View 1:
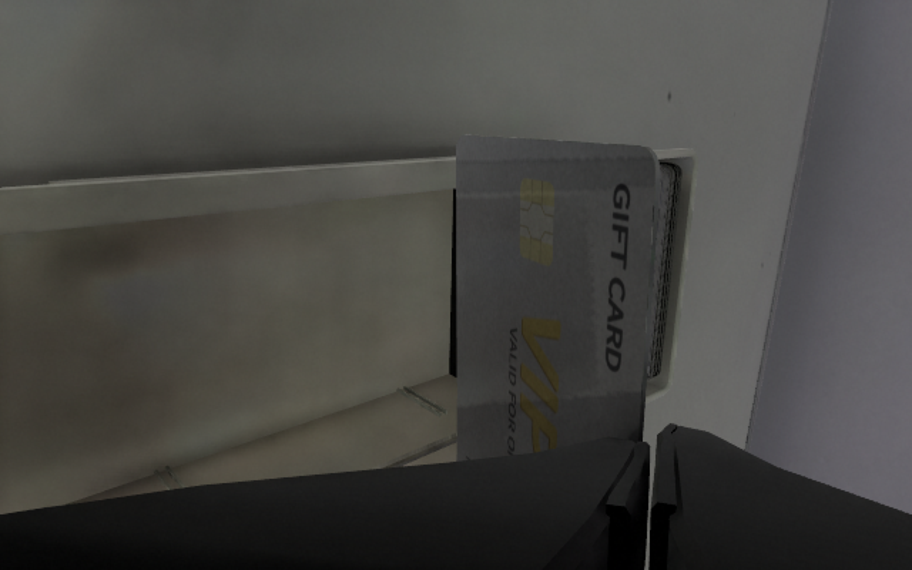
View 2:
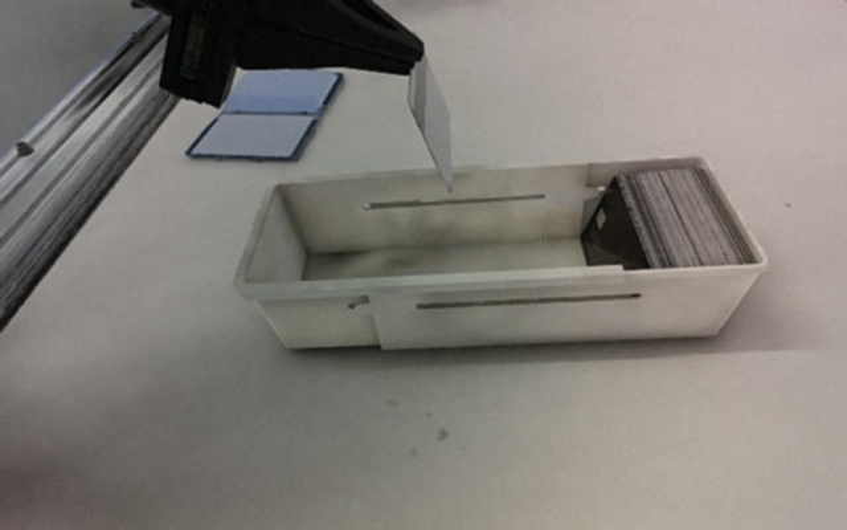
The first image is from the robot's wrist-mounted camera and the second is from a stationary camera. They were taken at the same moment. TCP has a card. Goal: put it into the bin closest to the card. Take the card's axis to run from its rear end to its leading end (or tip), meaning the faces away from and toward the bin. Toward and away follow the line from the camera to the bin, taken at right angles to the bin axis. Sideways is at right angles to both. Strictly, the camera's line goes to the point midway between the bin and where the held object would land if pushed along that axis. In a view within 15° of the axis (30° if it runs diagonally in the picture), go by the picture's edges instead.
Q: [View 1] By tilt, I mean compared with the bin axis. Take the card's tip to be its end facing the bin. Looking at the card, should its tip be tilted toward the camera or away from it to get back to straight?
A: toward
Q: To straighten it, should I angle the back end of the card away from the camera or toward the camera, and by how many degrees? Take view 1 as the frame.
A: Away from the camera, 16 degrees
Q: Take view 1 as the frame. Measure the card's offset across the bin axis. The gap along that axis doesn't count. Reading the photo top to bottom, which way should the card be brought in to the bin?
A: Toward the bottom
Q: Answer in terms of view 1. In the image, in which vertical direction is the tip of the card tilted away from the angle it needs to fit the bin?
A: Up
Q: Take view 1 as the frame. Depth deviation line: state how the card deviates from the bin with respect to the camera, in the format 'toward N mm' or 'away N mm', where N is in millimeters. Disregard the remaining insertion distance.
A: toward 25.8 mm
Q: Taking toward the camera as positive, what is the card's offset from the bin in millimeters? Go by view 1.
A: 25.8 mm
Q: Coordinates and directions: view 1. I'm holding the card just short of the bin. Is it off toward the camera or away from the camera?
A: It's off toward the camera.
